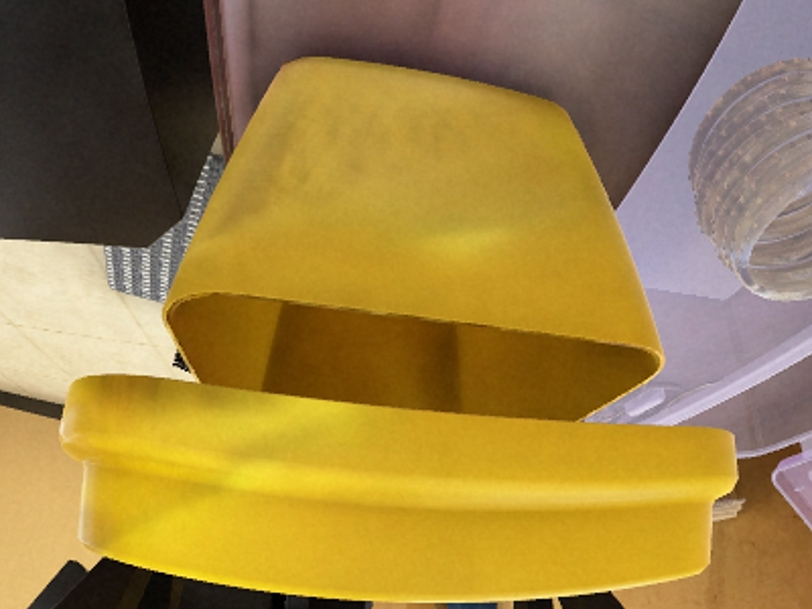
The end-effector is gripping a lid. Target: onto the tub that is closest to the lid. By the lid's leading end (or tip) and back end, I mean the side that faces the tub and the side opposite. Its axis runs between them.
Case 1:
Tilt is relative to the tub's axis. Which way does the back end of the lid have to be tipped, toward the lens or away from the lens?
Away from the lens
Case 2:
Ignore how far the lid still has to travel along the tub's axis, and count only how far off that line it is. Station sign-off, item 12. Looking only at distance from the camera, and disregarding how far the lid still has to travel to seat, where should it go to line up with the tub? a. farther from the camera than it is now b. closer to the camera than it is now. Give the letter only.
a
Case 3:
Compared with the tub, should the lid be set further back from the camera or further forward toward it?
Further back
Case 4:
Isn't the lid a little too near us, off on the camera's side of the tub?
Yes
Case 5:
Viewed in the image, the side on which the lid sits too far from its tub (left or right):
Left
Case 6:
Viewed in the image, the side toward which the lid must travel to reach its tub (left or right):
Right
